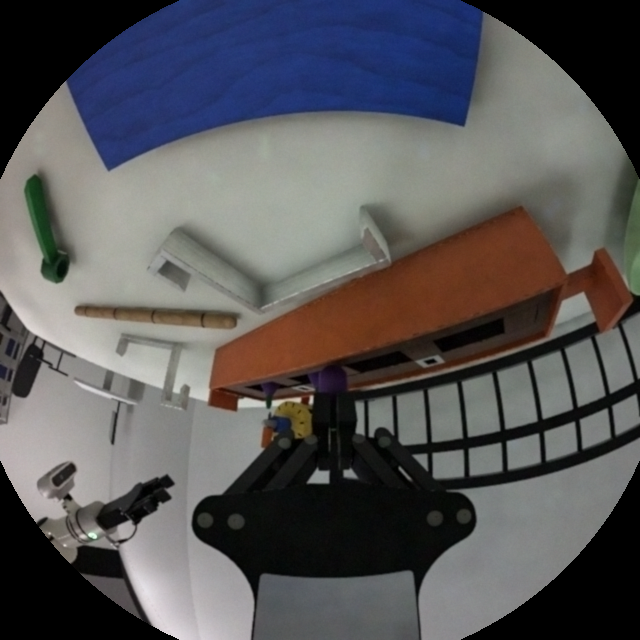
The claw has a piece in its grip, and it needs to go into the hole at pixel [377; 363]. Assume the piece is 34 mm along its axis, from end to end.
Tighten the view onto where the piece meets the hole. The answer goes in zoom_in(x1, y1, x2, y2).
zoom_in(260, 280, 490, 510)
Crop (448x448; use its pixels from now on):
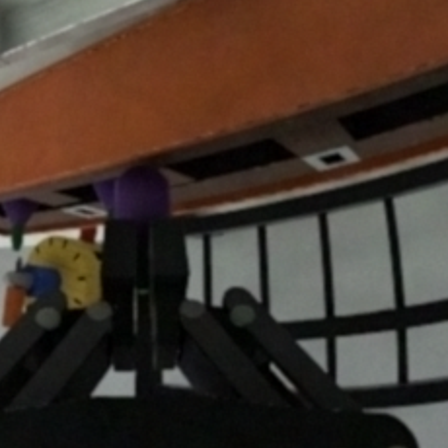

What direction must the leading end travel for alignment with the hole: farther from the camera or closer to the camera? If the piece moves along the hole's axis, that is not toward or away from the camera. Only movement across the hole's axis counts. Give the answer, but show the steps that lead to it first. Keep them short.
Leading end at (141, 174), hole at (228, 163)
Gap along the axis ≈ 3.5 mm
Pushed straight in, it lands at (142, 162)
Its miss has a component of 4.5 px closer to the camera
Scale that way ≈ 1.1 px/mm
Offset = 4.5 / 1.1 = 4.1 mm
Answer: farther

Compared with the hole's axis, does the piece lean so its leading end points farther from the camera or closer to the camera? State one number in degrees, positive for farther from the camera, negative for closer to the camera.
+12
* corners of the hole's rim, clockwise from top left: (155, 167), (270, 137), (301, 158), (196, 183)
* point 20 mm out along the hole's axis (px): (232, 231)
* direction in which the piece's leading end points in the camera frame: [0.02, -0.76, 0.65]
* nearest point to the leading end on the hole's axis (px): (229, 174)
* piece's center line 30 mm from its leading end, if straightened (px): (140, 280)
